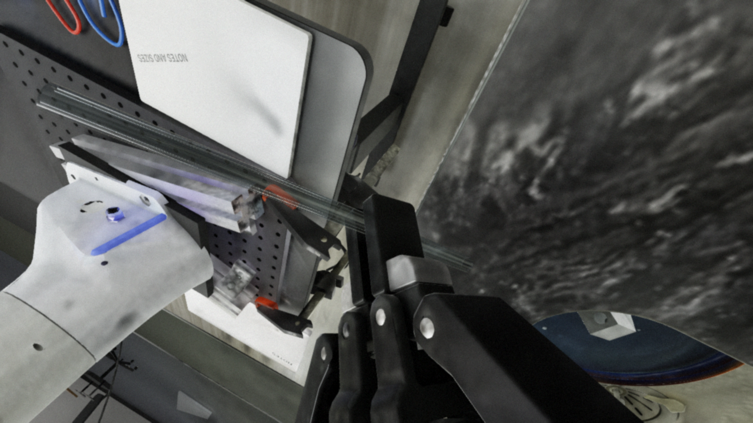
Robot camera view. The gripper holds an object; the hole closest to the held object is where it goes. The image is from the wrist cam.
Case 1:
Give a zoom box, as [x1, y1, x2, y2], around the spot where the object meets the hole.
[390, 150, 630, 390]
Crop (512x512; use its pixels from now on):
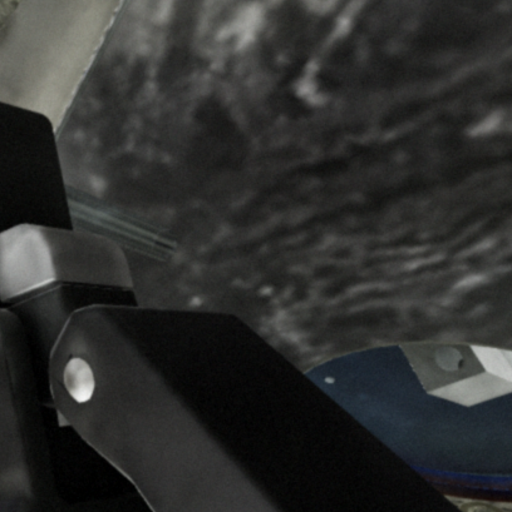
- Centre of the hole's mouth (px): x=448, y=358
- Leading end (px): x=165, y=244
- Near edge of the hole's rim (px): x=462, y=364
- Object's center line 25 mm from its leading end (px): x=79, y=210
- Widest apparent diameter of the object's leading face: 35 px
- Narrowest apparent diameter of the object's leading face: 26 px
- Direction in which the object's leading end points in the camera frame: [0.82, 0.35, 0.44]
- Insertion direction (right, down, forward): [0.77, 0.34, 0.54]
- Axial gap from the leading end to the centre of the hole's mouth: 166 mm
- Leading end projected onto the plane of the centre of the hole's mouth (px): x=447, y=360

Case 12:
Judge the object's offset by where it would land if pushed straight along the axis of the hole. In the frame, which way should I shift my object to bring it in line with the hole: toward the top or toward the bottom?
top

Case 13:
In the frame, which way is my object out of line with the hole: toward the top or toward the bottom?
bottom

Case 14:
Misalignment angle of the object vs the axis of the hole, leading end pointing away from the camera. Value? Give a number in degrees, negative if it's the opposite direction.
-7

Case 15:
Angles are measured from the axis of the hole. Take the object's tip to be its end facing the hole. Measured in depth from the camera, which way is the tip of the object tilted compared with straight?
Toward the camera
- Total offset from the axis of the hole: 1 mm
